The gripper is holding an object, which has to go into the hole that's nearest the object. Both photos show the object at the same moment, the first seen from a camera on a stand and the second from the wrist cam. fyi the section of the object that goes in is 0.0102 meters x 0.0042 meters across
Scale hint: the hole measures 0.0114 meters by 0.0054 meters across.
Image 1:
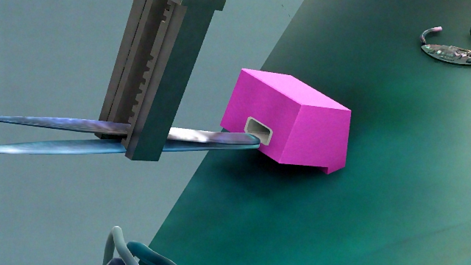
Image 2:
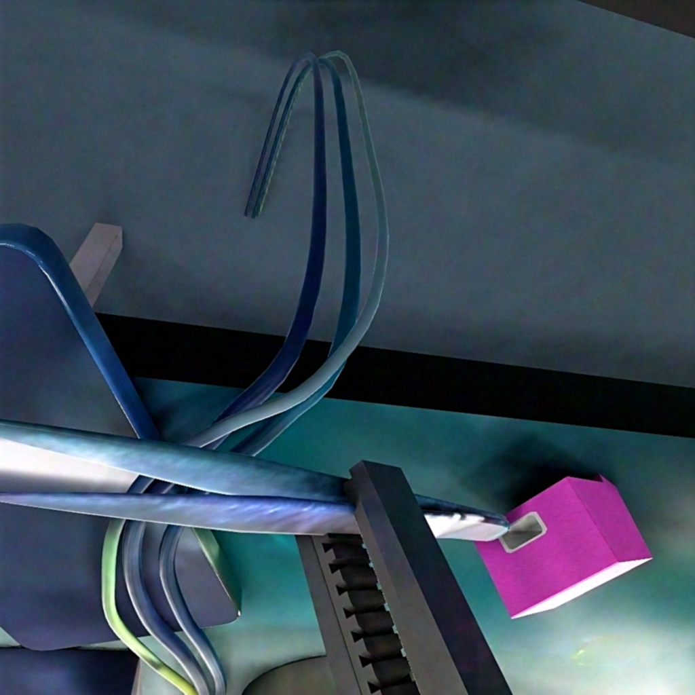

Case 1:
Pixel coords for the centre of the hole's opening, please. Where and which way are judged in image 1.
[258, 130]
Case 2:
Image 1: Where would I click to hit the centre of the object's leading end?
[255, 140]
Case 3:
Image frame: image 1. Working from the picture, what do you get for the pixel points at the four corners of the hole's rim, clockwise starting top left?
[250, 117], [271, 130], [266, 144], [245, 131]
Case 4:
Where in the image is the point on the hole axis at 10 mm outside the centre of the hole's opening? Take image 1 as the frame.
[240, 129]
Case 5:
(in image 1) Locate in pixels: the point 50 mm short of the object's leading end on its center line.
[155, 138]
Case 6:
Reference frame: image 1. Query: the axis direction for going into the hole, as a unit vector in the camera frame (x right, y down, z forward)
[0.66, 0.07, 0.75]
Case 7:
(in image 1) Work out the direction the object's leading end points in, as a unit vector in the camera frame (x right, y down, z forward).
[0.69, 0.02, 0.72]
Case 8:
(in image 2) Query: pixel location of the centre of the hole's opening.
[521, 532]
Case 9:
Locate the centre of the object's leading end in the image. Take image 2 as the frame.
[499, 529]
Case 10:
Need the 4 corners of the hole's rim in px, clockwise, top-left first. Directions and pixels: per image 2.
[499, 532], [533, 512], [543, 531], [509, 551]
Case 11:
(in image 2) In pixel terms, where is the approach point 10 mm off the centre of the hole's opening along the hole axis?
[504, 532]
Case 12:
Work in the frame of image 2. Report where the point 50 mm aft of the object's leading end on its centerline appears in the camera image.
[386, 514]
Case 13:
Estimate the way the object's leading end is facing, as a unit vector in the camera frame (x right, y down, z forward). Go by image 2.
[0.66, 0.28, 0.70]
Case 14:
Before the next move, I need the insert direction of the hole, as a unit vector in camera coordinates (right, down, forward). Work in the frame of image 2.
[0.65, 0.22, 0.73]
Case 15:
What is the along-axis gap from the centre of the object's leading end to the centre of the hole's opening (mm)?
3.9 mm
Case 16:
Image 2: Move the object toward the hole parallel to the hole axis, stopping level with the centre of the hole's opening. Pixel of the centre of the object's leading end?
[506, 529]
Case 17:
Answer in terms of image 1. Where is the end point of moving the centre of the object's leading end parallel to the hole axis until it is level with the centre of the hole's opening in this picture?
[262, 141]
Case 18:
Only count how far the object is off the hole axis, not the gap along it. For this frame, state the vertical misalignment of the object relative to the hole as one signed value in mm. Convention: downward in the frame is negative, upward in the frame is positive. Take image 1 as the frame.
-3.6 mm
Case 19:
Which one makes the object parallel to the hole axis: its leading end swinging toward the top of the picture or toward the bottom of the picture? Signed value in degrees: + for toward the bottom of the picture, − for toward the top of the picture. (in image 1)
+3
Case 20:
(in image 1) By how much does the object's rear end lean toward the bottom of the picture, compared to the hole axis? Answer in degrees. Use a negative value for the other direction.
+3
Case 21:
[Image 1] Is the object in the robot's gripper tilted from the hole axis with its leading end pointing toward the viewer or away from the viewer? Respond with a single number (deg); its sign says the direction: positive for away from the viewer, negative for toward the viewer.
-2
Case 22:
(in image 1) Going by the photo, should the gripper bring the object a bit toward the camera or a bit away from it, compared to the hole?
A bit away from the camera, 2.4 mm.
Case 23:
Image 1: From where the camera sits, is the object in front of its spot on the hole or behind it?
in front
